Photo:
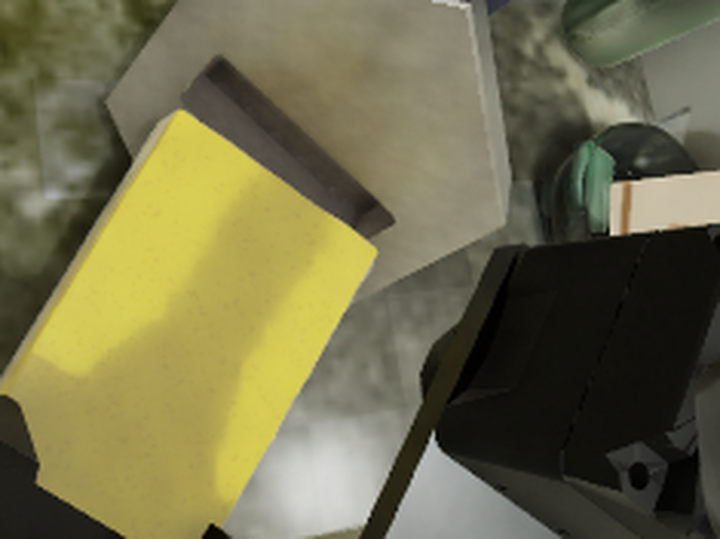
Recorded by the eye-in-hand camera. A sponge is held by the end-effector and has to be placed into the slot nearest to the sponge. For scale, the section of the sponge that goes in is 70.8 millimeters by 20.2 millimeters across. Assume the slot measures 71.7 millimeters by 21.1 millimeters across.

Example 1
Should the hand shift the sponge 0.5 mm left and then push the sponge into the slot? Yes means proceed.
No. That move goes the wrong way. Swing the sponge's back end 34.8° towards the camera, pivoting on its leading end. Shift the sponge 0.5 mm right. Then slide it straight in.

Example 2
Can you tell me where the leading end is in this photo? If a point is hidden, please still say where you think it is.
(270, 182)

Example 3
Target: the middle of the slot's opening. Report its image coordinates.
(286, 158)

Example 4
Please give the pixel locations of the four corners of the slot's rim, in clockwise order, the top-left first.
(217, 51), (400, 220), (346, 253), (176, 99)

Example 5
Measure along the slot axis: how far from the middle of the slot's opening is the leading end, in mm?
13.4 mm

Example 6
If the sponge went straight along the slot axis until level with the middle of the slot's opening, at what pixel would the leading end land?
(284, 157)
